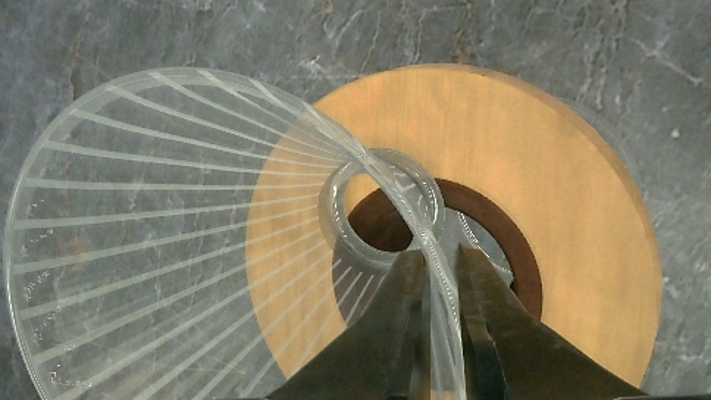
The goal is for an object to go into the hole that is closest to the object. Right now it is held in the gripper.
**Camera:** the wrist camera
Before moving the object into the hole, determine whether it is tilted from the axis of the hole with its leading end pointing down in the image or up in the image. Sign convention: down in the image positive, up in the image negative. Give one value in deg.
-2
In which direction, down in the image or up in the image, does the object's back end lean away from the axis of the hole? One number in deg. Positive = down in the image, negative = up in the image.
2
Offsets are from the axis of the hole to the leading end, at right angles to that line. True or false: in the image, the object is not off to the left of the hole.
False
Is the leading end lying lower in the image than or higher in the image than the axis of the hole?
Higher
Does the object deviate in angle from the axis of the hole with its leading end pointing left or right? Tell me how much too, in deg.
Left, 1 degree
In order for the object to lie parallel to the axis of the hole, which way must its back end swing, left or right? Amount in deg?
Left, 1 degree
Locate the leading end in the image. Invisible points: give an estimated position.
(387, 207)
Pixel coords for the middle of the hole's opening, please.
(432, 287)
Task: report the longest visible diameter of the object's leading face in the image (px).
124 px
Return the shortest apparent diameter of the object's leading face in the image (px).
108 px
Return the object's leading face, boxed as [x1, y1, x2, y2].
[331, 146, 445, 265]
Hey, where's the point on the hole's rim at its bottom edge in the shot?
(432, 366)
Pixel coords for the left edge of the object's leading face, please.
(331, 201)
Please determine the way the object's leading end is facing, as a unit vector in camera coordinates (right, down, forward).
[0.32, -0.26, 0.91]
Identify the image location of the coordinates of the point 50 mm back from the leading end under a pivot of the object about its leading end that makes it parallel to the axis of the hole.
(290, 267)
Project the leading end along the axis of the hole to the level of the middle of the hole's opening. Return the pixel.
(389, 206)
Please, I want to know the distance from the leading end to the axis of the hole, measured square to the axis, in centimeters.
2.5 cm
